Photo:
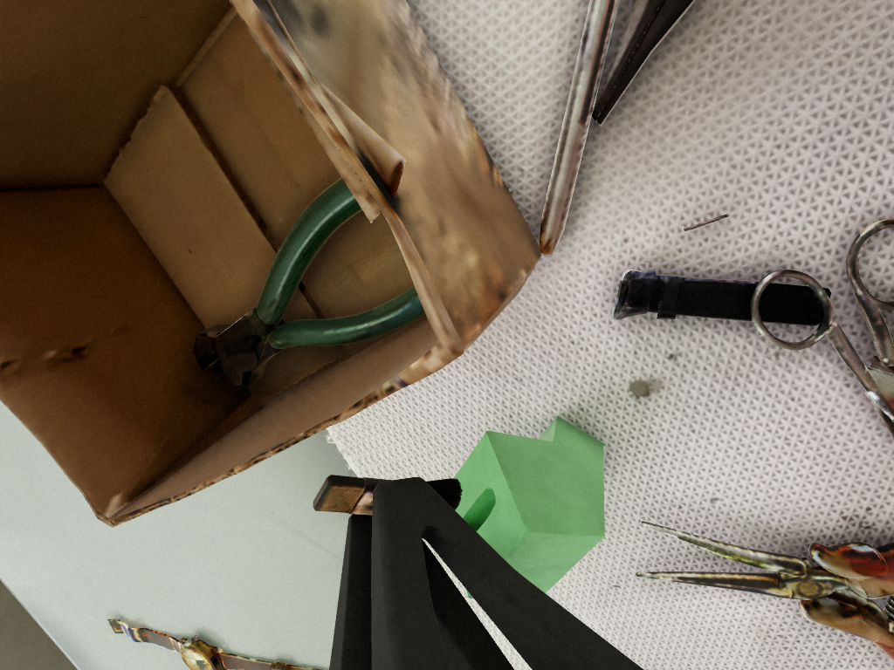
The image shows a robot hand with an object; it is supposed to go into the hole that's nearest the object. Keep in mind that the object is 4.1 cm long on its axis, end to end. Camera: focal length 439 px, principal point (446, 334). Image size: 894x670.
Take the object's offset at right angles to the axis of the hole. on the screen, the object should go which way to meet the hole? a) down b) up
a

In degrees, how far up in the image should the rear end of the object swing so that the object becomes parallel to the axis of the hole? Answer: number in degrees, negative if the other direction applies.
0

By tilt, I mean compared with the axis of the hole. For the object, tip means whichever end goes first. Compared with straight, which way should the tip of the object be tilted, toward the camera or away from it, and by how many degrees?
Toward the camera, 3°

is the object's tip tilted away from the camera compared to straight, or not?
yes

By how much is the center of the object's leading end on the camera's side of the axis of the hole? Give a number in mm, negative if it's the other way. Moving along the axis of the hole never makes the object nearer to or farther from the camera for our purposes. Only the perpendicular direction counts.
10.4

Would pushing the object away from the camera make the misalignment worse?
No
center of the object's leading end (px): (454, 503)
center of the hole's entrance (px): (477, 514)
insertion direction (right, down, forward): [0.87, 0.24, 0.44]
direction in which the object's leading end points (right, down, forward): [0.84, 0.25, 0.49]
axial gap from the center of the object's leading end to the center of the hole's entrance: 14.9 mm
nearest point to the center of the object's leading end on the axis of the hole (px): (437, 511)
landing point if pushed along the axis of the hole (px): (496, 507)
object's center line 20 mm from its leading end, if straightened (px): (392, 498)
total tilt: 3°
